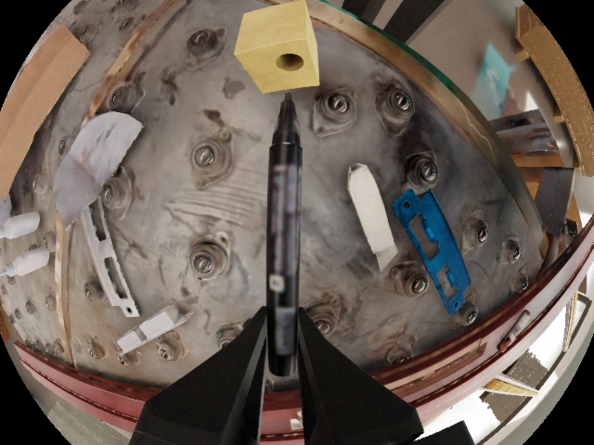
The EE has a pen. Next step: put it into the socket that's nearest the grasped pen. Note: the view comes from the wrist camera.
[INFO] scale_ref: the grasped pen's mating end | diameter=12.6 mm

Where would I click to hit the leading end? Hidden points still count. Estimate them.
(288, 92)
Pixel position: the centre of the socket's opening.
(289, 62)
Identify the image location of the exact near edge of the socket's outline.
(290, 53)
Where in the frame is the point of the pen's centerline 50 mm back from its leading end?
(284, 191)
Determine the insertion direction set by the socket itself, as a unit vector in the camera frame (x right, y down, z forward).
[0.00, -1.00, 0.03]
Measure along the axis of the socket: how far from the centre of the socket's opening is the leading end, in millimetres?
14.2 mm
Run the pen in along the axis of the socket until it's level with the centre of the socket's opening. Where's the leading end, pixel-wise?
(288, 71)
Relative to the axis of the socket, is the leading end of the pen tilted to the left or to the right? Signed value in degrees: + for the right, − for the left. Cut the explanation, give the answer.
+1
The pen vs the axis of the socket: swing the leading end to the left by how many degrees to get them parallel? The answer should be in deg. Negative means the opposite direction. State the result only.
+1
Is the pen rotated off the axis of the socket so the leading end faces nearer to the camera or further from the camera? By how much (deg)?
Nearer, 3°
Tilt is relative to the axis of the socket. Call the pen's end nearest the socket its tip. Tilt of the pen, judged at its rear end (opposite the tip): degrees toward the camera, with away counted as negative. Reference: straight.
-3°
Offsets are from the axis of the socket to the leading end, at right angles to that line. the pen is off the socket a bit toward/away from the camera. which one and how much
away, 7.3 mm
